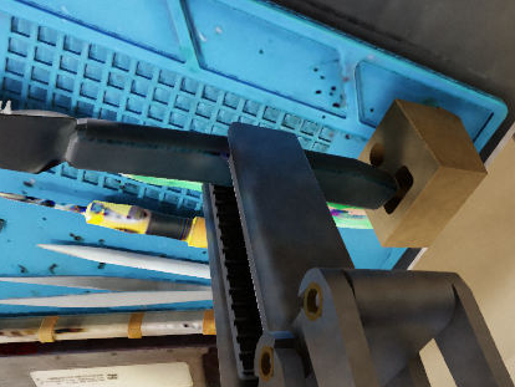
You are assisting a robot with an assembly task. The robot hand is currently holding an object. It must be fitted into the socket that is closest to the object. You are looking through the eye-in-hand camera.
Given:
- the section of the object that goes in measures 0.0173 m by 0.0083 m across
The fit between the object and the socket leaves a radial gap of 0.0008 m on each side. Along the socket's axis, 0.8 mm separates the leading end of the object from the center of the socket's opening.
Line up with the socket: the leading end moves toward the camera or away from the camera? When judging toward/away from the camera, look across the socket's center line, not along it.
Toward
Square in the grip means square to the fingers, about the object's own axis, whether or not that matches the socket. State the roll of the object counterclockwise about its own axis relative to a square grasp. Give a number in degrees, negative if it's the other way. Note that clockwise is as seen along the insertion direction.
-1
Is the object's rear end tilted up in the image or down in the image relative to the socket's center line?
Up
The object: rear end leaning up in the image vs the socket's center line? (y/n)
Yes
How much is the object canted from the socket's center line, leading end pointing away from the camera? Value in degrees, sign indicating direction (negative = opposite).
-2
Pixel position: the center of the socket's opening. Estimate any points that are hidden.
(396, 190)
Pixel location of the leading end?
(391, 190)
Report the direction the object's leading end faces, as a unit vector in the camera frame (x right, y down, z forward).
[0.83, 0.19, 0.53]
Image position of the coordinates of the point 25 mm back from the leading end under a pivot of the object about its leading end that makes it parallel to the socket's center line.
(333, 184)
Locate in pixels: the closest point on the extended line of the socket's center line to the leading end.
(394, 189)
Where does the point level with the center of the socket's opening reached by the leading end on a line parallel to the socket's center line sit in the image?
(393, 190)
